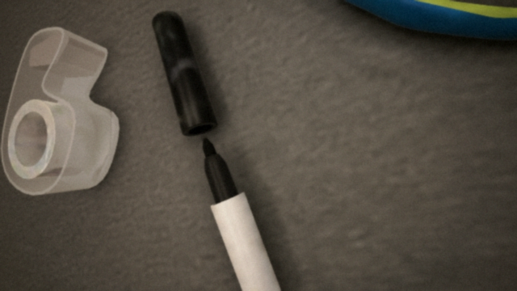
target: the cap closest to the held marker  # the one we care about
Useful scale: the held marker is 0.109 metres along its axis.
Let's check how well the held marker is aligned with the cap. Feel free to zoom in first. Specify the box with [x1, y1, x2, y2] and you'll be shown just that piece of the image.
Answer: [120, 80, 270, 230]
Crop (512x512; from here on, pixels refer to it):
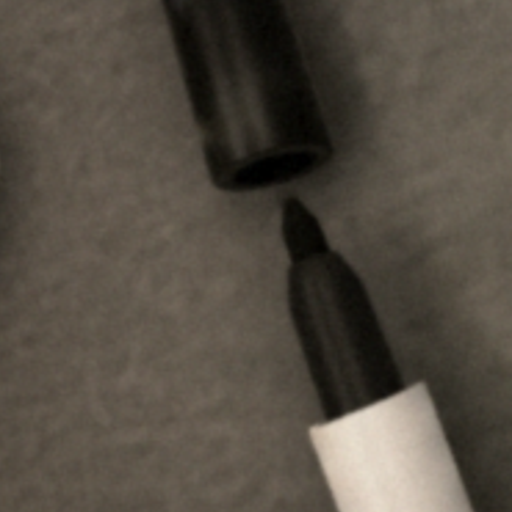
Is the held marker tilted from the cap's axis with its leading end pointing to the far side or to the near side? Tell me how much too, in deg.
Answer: 0°
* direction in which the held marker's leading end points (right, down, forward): [-0.38, -0.91, 0.13]
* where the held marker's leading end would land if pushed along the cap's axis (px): (272, 145)
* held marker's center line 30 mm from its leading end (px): (395, 470)
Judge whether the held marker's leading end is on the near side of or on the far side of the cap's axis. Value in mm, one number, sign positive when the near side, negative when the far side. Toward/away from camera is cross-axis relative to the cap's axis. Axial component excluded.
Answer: 9
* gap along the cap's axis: 6 mm
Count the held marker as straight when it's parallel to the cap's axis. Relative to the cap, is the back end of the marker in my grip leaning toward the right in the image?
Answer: Yes
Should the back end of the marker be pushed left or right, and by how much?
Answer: Left, 3°
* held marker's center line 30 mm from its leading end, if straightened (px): (378, 477)
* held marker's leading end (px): (289, 200)
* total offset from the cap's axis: 9 mm
